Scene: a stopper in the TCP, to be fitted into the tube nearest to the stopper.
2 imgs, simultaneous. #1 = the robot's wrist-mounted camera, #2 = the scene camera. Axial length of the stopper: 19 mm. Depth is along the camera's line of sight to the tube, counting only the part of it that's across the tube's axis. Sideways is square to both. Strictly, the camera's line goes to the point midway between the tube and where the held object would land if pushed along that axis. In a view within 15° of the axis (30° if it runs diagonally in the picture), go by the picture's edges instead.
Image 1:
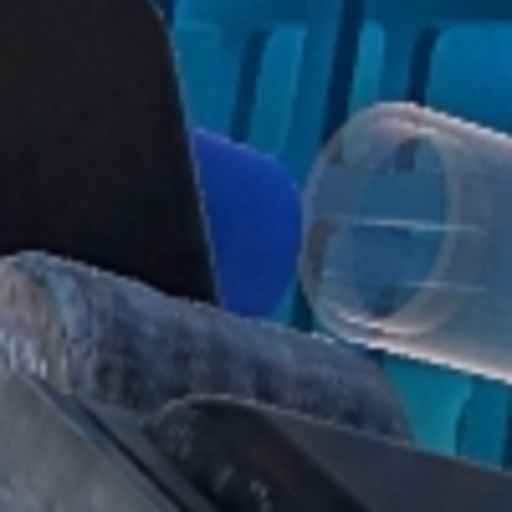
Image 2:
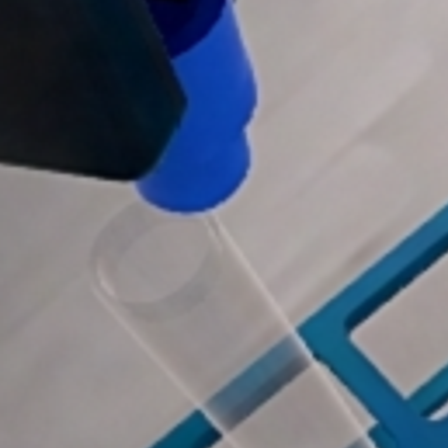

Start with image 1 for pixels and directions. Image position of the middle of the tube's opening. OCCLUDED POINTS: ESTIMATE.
(377, 220)

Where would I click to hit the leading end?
(253, 257)

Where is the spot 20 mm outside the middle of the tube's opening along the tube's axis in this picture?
(60, 129)

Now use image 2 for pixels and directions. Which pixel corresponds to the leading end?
(193, 171)

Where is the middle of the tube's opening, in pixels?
(152, 251)

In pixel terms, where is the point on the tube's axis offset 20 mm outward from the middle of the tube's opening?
(27, 95)

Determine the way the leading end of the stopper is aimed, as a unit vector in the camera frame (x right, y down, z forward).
[0.09, 0.51, 0.85]

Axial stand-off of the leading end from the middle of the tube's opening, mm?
2 mm

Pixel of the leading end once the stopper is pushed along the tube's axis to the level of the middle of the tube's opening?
(202, 183)

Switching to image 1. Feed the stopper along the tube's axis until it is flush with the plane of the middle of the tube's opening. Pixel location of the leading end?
(278, 263)

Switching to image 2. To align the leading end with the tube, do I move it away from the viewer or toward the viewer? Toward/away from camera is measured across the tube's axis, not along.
Toward

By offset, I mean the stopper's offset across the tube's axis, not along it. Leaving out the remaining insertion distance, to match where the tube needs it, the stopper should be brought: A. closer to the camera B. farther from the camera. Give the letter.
A

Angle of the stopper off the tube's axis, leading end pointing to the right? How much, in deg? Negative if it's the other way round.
-10

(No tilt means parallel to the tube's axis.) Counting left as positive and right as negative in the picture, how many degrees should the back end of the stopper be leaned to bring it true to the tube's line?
10°

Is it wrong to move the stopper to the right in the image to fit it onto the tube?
Yes

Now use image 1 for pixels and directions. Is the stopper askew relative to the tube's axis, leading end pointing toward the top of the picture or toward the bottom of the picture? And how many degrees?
Down, 4 deg
